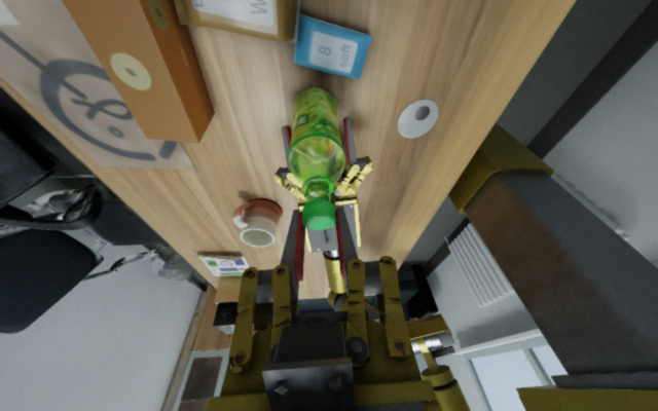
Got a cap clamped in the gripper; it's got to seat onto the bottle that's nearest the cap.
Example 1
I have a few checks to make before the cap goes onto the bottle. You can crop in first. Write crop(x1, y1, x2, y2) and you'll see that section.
crop(260, 160, 370, 270)
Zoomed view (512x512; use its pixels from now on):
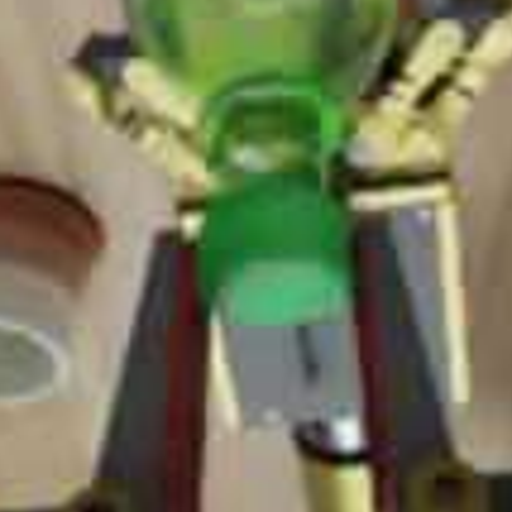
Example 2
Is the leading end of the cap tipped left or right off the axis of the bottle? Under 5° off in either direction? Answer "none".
none
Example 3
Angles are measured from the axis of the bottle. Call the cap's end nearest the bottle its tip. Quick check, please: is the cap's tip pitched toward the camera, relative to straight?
Yes
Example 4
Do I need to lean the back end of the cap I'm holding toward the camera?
Yes.
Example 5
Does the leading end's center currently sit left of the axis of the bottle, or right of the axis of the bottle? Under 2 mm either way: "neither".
neither
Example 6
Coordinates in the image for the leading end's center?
[272, 219]
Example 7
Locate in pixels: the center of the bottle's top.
[271, 180]
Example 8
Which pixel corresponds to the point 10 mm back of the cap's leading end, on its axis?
[274, 264]
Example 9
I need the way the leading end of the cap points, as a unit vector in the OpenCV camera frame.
[-0.06, -0.86, 0.51]
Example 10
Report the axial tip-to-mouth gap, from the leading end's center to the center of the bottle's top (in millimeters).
11.2
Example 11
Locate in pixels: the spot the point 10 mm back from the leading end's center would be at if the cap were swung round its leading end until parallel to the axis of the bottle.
[274, 259]
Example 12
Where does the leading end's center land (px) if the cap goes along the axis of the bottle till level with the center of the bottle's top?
[271, 178]
